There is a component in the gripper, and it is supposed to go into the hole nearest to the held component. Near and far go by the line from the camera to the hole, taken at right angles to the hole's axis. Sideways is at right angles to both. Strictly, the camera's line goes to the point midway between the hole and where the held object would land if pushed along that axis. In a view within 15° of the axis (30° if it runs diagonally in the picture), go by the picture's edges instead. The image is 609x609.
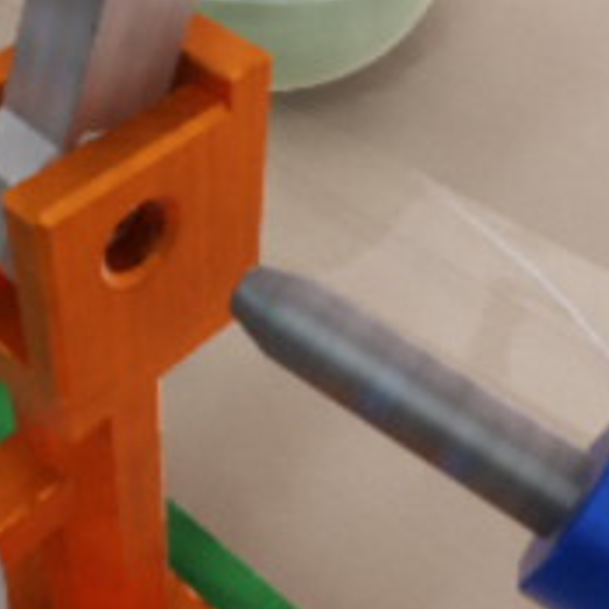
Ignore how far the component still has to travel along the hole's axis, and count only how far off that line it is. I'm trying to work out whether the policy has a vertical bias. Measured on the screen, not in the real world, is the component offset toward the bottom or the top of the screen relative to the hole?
Top
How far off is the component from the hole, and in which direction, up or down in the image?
1.6 mm up
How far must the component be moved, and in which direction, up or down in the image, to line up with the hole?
1.6 mm down
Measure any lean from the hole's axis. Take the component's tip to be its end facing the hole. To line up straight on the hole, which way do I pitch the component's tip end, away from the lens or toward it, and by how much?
Away from the lens, 14°
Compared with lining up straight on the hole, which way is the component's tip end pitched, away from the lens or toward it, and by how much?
Toward the lens, 14°
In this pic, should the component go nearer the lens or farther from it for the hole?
Farther
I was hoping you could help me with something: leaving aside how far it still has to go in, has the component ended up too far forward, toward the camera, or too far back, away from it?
forward
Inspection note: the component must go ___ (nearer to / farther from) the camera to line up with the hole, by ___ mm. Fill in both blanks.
Farther from, 5.9 mm
